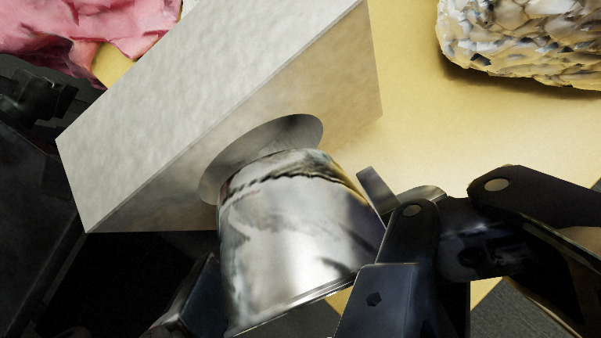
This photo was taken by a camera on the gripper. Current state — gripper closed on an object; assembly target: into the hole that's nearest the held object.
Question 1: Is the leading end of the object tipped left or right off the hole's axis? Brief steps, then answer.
Leading end at (276, 180)
50 mm back along its center line: (315, 283)
If it were straight, that would be at (335, 273)
The difference has a component of 22.3 px left
At about 2.4 px/mm, that's 22.3 / 2.4 = 9.3 mm
Its tail end leans asin(9.3 / 50) = 11° that way, so its leading end points right
Answer: Right
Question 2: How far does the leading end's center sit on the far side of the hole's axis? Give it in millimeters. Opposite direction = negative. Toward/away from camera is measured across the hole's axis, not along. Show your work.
Leading end at (276, 180), hole at (265, 164)
Gap along the axis ≈ 10.4 mm
Pushed straight in, it lands at (265, 164)
Its miss has a component of 0.2 px closer to the camera
Scale that way ≈ 0.83 px/mm
Offset = 0.2 / 0.83 = 0.2 mm
Answer: -0.2
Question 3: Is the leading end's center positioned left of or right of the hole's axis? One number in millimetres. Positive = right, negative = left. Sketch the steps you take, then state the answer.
Leading end at (276, 180), hole at (265, 164)
Gap along the axis ≈ 10.4 mm
Pushed straight in, it lands at (265, 164)
Its miss has a component of 0.1 px left
Scale that way ≈ 2.01 px/mm
Offset = 0.1 / 2.01 = 0.0 mm
Answer: 0.0
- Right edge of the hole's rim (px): (323, 128)
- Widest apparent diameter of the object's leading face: 119 px
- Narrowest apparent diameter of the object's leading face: 49 px
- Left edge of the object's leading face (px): (222, 203)
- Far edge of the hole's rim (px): (278, 184)
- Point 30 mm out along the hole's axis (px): (297, 214)
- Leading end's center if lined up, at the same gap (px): (276, 180)
